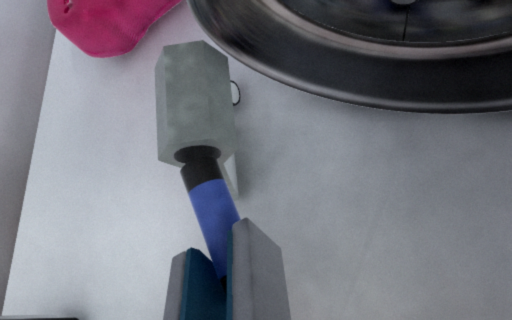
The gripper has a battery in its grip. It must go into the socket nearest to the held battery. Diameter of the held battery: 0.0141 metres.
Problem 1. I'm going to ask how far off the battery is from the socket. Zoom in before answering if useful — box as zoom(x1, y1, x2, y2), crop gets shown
zoom(110, 100, 280, 270)
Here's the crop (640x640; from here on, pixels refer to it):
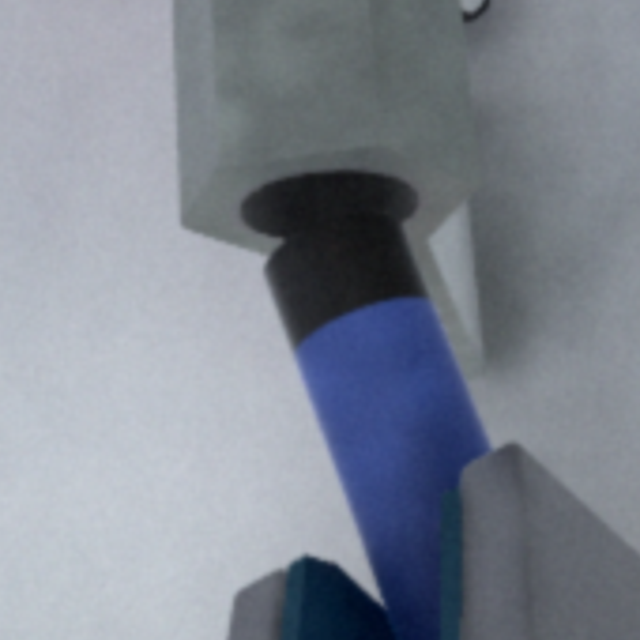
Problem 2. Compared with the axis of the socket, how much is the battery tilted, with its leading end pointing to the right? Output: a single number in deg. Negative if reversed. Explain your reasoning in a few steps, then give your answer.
Leading end at [326, 233]
20 mm back along its center line: [399, 421]
If it were straight, that would be at [341, 434]
The difference has a component of 59.1 px to the right
At about 10.94 px/mm, that's 59.1 / 10.94 = 5.4 mm
Its tail end leans asin(5.4 / 20) = 16° that way, so its leading end points to the left
Final answer: -16
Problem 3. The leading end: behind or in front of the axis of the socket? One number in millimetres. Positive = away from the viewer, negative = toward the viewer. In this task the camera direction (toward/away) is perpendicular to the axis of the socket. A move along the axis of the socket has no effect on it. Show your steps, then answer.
Leading end at [326, 233], socket at [330, 207]
Gap along the axis ≈ 3.8 mm
Pushed straight in, it lands at [324, 197]
Its miss has a component of 11.2 px toward the viewer
Scale that way ≈ 4.03 px/mm
Offset = 11.2 / 4.03 = 2.8 mm
Final answer: -2.8
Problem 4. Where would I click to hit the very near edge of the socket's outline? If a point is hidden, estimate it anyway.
[327, 170]
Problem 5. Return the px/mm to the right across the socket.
10.2
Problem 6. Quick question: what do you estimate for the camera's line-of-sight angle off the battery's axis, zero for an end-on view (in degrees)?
68 degrees
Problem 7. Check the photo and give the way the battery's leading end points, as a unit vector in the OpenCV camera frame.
[-0.38, -0.86, 0.33]
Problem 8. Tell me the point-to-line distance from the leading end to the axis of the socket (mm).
2.8 mm
